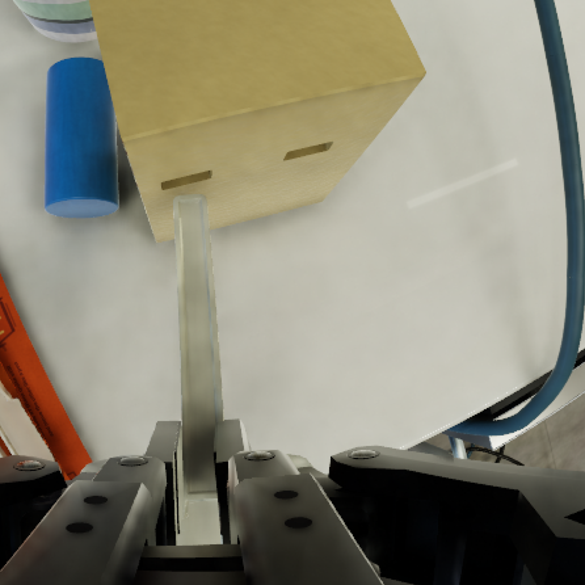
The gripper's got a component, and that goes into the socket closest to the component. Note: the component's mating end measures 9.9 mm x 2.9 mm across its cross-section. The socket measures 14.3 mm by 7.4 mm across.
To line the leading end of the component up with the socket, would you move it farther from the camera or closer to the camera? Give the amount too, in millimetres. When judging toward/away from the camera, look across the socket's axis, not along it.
Closer, 4.8 mm
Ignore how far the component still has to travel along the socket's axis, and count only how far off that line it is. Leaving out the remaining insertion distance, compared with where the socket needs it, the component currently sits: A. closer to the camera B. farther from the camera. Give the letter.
B
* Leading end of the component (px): (189, 195)
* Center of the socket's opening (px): (186, 180)
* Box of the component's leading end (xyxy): [172, 193, 206, 198]
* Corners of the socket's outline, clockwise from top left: (160, 182), (212, 169), (211, 178), (162, 190)
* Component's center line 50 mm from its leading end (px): (200, 377)
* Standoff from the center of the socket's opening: 3.1 mm
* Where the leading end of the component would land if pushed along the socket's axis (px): (186, 185)
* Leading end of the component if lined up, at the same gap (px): (189, 190)
